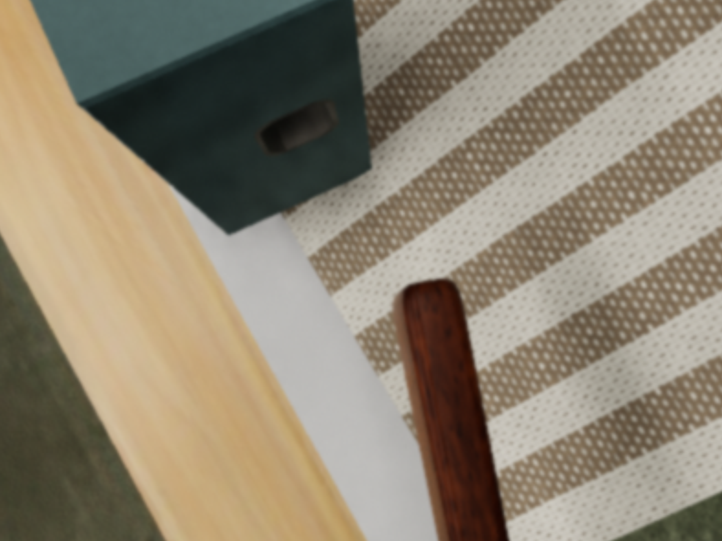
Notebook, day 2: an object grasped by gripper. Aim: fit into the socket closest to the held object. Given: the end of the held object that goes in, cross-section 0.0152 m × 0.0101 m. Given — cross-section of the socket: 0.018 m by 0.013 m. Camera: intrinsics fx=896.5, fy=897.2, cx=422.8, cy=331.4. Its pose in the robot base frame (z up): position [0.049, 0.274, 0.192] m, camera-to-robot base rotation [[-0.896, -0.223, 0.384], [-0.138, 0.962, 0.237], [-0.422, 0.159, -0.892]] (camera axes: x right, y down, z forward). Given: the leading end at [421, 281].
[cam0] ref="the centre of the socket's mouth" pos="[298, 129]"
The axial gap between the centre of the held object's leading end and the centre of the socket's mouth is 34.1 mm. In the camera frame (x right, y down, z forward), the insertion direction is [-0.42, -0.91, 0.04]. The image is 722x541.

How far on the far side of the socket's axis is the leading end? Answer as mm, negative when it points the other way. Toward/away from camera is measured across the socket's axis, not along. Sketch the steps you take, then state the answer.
Leading end at [421, 281], socket at [298, 129]
Gap along the axis ≈ 34.1 mm
Pushed straight in, it lands at [336, 97]
Its miss has a component of 12.3 px to the near side
Scale that way ≈ 1.78 px/mm
Offset = 12.3 / 1.78 = 6.9 mm
=> -6.9
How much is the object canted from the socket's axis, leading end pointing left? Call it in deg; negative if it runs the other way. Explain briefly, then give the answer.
Leading end at [421, 281]
30 mm back along its center line: [456, 458]
If it were straight, that would be at [497, 444]
The difference has a component of 43.3 px left
At about 6.03 px/mm, that's 43.3 / 6.03 = 7.2 mm
Its back end leans asin(7.2 / 30) = 14° that way, so its leading end points right
=> -14
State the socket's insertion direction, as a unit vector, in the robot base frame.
[0.59, -0.81, 0.00]
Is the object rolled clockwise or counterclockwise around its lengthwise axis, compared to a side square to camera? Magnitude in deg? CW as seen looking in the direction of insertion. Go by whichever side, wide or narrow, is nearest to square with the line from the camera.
clockwise, 12°
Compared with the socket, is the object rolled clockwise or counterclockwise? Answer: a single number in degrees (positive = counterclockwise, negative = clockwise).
-9
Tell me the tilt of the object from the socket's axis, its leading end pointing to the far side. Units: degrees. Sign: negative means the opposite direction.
0
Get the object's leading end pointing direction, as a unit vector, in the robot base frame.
[0.41, -0.91, -0.12]
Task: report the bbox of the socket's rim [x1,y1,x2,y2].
[259, 103, 333, 152]
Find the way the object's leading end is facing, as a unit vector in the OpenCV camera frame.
[-0.19, -0.98, 0.05]
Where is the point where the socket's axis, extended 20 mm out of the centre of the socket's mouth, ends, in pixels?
[345, 231]
